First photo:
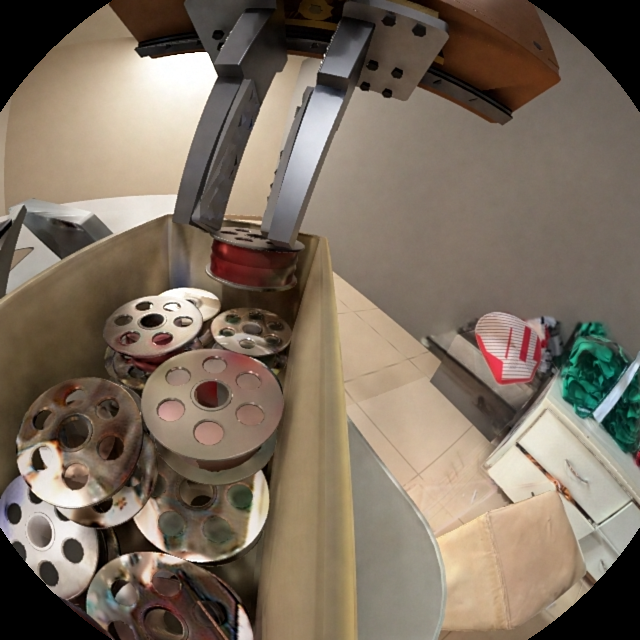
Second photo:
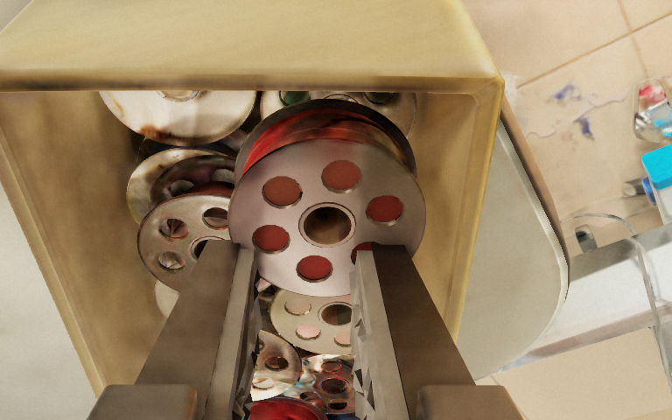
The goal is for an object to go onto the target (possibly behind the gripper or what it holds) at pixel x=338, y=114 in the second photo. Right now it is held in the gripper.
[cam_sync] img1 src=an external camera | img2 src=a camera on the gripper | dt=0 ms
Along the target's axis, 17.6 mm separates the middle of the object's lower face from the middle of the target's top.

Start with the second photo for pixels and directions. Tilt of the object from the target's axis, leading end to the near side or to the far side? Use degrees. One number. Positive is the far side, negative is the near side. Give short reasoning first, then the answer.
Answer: Leading end at (325, 178)
10 mm back along its center line: (327, 220)
If it were straight, that would be at (325, 226)
The difference has a component of 5.2 px to the near side
At about 5.42 px/mm, that's 5.2 / 5.42 = 1.0 mm
Its back end leans asin(1.0 / 10) = 6° that way, so its leading end points to the far side
Answer: 6
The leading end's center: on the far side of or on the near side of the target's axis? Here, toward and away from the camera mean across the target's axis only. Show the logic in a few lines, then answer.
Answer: The second photo: leading end at (325, 178), target at (338, 114)
The first photo: leading end at (251, 274), target at (251, 328)
Let g be the gap along the axis, d the offset away from the second photo's camera, and s the offset to the right in the second photo
s ≈ -2.0 mm
In the second photo it looks 9.3 mm out along the axis: 0.56 g + 0.83 d + 0.01 s = 9.3
In the first photo it looks 15.1 mm out along the axis: 0.82 g - 0.56 d - 0.09 s = 15.1
Solving: g = 17.7 mm, d = -0.7 mm
Answer: near side
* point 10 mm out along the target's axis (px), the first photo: (254, 300)
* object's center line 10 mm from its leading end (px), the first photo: (257, 240)
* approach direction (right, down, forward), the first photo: [-0.22, 0.84, 0.50]
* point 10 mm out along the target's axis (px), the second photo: (339, 151)
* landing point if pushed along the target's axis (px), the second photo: (326, 110)
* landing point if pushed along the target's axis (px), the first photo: (246, 325)
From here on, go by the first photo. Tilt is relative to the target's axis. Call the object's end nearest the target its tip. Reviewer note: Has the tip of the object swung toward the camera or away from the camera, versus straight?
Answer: The tip has swung 5° toward the camera.
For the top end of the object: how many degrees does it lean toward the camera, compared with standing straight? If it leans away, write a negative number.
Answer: -5°
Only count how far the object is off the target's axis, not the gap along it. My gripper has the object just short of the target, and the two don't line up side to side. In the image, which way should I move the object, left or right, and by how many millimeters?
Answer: Right, 1.8 mm
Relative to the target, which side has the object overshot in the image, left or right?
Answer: Left
